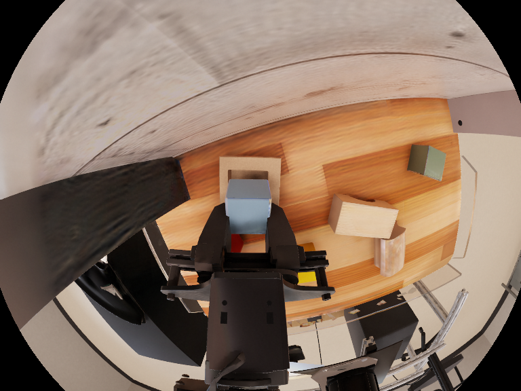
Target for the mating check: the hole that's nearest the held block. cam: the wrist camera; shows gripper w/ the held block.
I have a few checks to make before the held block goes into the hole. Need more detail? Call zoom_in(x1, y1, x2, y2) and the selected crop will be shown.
zoom_in(190, 140, 290, 240)
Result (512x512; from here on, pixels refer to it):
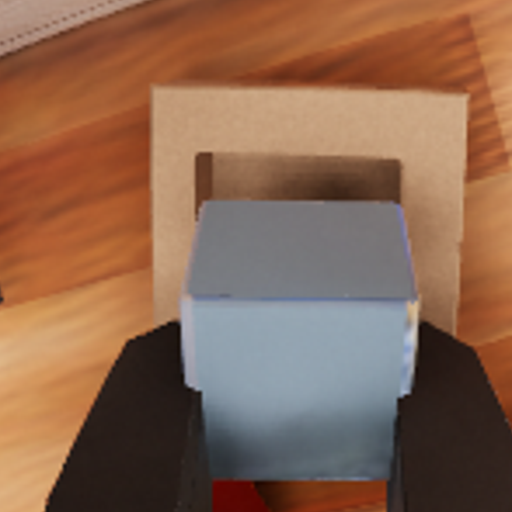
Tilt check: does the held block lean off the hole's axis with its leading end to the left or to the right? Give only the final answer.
Left
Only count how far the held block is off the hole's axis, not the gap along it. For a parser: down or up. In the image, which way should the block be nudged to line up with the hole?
up
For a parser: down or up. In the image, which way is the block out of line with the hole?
down
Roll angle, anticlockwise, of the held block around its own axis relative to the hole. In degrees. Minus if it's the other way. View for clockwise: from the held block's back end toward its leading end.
-1.1
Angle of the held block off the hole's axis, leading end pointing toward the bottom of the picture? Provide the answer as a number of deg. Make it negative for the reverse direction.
-14.9
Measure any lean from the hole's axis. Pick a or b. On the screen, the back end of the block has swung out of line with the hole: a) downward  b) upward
a
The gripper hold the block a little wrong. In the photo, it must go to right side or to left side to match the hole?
Left side
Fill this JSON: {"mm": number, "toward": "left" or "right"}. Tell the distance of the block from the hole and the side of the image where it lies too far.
{"mm": 3, "toward": "right"}
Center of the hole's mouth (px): (295, 256)
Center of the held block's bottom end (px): (300, 285)
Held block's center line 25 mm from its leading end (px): (299, 378)
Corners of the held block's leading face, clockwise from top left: (201, 197), (402, 200), (391, 364), (208, 362)
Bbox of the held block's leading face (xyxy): [201, 197, 402, 364]
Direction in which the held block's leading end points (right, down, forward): [-0.05, -0.50, 0.87]
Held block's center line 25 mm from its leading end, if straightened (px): (271, 334)
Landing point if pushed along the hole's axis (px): (314, 262)
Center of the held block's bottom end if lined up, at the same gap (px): (279, 278)
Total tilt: 16.9 degrees
